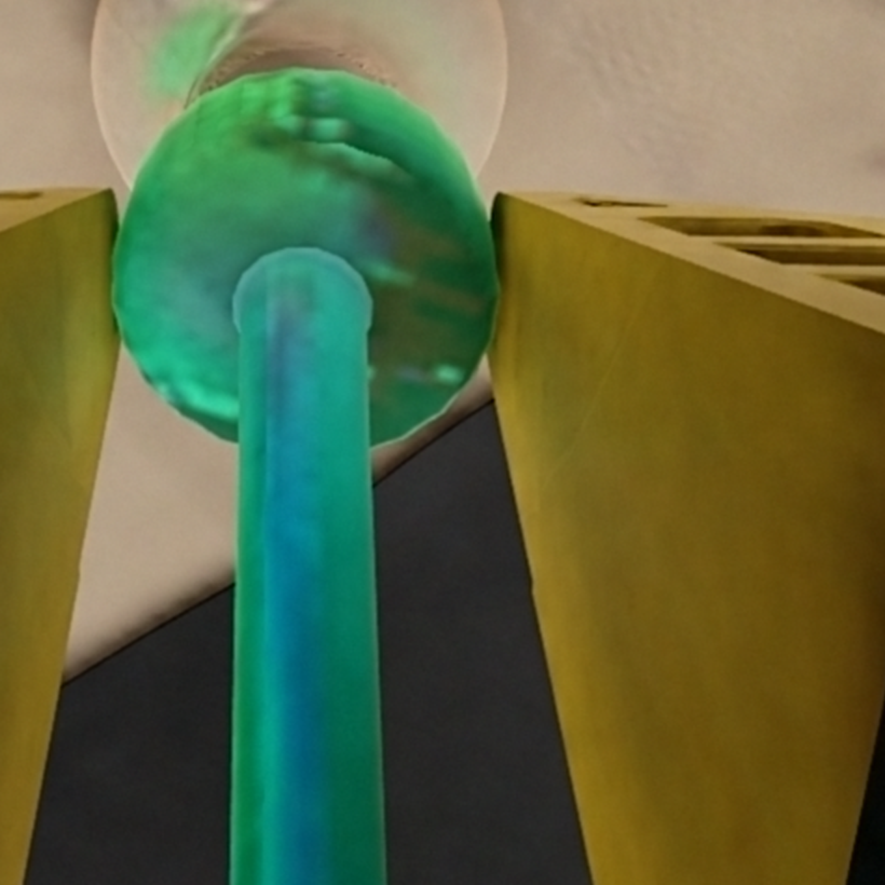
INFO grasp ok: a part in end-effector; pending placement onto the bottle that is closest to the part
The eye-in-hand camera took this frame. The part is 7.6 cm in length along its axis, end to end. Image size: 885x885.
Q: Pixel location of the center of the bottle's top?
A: (298, 156)
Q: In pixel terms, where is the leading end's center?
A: (303, 232)
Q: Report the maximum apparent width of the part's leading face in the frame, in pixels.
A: 357 px
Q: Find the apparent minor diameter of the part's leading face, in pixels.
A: 318 px
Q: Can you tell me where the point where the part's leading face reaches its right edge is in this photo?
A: (485, 231)
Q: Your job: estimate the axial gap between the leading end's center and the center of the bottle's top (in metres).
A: 0.025 m
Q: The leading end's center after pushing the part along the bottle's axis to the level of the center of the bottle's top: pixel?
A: (301, 155)
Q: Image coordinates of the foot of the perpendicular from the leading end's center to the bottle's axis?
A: (300, 233)
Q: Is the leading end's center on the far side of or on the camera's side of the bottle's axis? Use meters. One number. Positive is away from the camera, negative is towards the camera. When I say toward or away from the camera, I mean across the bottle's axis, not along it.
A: 0.000
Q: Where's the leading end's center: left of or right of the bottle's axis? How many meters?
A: 0.000 m
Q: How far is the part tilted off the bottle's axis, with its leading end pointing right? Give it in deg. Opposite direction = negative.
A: 1.3
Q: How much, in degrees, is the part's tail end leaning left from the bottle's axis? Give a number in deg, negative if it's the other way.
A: 1.3
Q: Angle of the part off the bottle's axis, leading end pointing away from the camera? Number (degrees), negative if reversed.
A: -8.3
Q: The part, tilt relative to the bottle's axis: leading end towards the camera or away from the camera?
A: Towards
